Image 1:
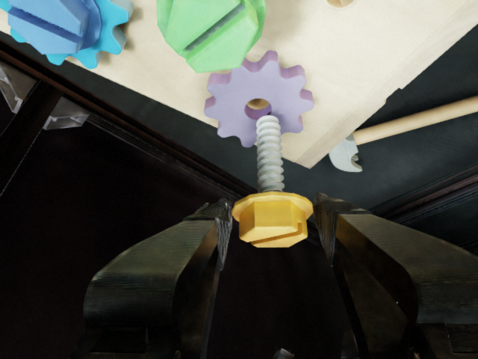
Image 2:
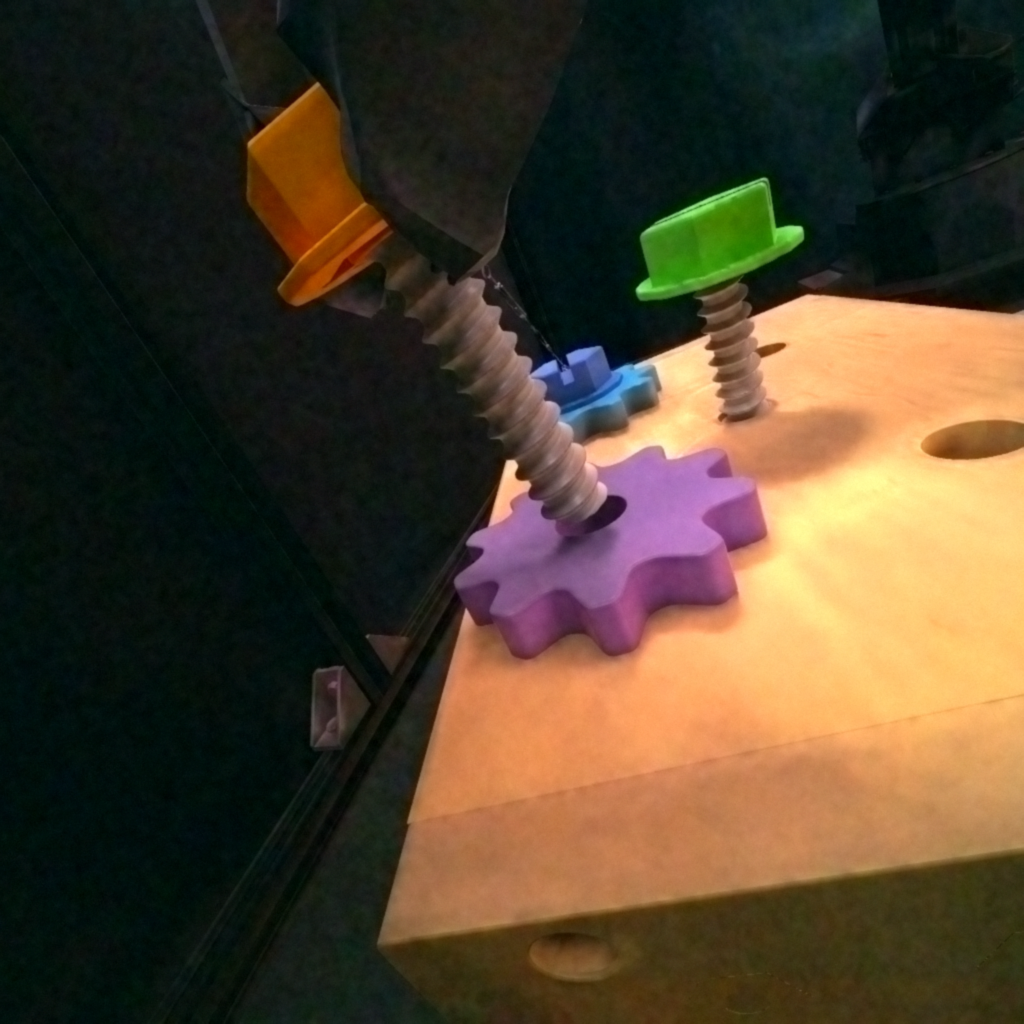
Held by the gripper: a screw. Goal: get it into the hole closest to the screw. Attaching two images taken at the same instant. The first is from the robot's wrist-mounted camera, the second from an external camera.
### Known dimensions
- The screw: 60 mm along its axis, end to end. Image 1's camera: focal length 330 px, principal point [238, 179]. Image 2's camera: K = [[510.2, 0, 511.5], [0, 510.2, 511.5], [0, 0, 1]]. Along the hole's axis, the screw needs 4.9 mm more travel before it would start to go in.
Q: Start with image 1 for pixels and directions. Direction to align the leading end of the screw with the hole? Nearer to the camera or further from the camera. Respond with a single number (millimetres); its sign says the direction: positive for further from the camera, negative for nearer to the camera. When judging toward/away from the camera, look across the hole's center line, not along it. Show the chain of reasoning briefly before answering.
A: Image 1: leading end at [267, 121], hole at [258, 109]
Image 2: leading end at [578, 504], hole at [589, 514]
Let g be the gap along the axis, d the offset away from image 1's camera, and s the offset to the right in image 1
s ≈ 4.4 mm
In image 1 it looks 5.8 mm out along the axis: 0.62 g + 0.78 d - 0.02 s = 5.8
In image 2 it looks 2.1 mm out along the axis: 0.91 g - 0.2 d - 0.37 s = 2.1
Solving: g = 4.9 mm, d = 3.7 mm
So: -3.7
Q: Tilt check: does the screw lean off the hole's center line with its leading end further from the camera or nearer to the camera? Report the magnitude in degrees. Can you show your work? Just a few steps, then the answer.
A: If it were straight, the screw would be seen about 41° from end-on
It's seen about 51° from end-on
Its back end leans 51 - 41 = 10° further from the camera, so its leading end points nearer to the camera
So: 10 degrees nearer
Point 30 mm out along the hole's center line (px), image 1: [258, 153]
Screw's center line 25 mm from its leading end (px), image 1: [269, 165]
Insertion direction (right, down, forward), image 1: [0.03, -0.77, 0.64]
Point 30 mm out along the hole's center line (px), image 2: [524, 352]
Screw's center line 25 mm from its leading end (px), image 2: [496, 375]
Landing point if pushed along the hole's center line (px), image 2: [589, 529]
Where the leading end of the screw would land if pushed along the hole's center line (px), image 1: [267, 115]
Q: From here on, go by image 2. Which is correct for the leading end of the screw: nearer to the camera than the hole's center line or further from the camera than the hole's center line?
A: Nearer
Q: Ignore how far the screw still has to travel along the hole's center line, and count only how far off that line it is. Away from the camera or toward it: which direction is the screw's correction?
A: Away from the camera.
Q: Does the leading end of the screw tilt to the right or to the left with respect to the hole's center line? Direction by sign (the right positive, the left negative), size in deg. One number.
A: +9
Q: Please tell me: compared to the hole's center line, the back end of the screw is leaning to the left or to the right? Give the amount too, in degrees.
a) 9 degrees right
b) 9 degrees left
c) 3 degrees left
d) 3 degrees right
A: b
